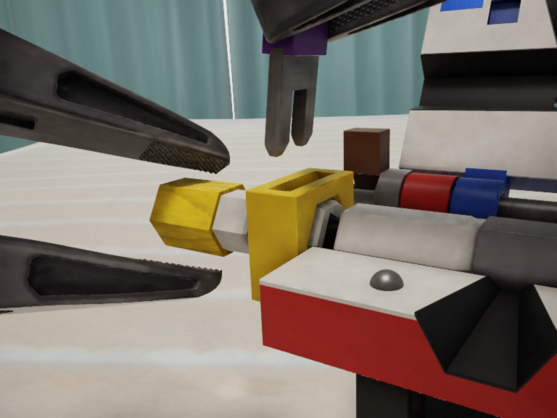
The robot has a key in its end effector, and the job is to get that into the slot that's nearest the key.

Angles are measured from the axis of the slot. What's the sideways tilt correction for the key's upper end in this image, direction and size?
Left, 6°
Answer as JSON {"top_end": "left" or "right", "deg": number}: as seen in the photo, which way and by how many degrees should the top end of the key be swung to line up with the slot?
{"top_end": "left", "deg": 6}
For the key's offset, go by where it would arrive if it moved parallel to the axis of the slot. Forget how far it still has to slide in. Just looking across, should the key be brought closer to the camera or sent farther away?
closer
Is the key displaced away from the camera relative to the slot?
Yes
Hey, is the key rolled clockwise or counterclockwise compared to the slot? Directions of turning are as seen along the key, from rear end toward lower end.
counterclockwise
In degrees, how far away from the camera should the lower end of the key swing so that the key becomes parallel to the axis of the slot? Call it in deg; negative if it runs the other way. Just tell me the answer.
-3
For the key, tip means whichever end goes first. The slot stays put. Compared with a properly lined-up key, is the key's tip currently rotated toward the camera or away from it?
The tip is rotated 3° away from the camera.
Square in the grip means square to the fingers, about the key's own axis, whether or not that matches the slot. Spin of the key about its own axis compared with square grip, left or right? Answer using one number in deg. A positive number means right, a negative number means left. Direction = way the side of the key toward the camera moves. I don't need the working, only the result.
6
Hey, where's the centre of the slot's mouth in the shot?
[303, 180]
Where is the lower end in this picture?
[289, 150]
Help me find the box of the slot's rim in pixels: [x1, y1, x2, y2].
[268, 170, 335, 191]
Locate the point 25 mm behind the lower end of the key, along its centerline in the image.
[296, 53]
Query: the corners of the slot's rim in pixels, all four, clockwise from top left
[268, 189], [315, 170], [335, 172], [289, 191]
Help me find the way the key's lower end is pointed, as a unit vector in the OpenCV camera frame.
[-0.06, 0.95, 0.31]
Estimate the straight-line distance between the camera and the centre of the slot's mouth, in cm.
14.1 cm
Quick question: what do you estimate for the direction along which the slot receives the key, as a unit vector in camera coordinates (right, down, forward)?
[0.04, 0.96, 0.26]
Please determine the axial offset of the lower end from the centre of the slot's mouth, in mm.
8 mm
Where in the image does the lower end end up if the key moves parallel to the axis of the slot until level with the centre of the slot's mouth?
[290, 178]
